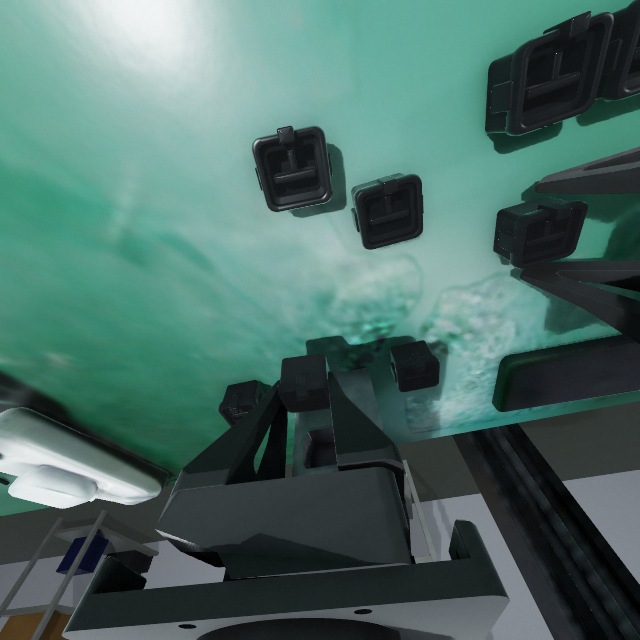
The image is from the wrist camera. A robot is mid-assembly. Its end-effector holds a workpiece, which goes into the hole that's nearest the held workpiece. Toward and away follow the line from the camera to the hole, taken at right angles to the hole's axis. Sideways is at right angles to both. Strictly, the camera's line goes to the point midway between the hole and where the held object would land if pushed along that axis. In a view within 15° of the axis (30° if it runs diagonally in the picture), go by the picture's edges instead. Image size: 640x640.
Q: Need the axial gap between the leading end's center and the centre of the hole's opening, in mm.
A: 26.5 mm
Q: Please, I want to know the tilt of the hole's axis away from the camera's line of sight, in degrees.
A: 31°
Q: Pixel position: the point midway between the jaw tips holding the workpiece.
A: (307, 383)
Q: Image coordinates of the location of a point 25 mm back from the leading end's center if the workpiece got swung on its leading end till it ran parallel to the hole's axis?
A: (300, 368)
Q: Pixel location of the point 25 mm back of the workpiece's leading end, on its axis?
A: (303, 375)
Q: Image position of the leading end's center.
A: (311, 394)
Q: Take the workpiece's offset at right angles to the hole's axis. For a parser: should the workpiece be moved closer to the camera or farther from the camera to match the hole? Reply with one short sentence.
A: It should be moved closer to the camera.
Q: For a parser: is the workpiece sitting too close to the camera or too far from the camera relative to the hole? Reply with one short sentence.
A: It is too far from the camera.
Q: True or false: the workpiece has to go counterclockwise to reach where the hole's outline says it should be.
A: True.
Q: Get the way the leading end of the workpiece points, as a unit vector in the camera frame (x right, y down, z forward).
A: [0.17, 0.66, 0.73]
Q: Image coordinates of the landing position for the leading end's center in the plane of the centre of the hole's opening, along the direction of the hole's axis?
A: (321, 417)
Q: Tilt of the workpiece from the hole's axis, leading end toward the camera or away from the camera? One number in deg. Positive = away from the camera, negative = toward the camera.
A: +13
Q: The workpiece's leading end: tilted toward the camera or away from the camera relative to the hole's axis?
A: away
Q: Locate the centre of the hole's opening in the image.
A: (328, 445)
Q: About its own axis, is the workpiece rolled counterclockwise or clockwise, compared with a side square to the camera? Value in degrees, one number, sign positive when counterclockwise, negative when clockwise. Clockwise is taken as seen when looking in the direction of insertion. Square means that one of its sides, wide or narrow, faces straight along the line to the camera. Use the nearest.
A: -21
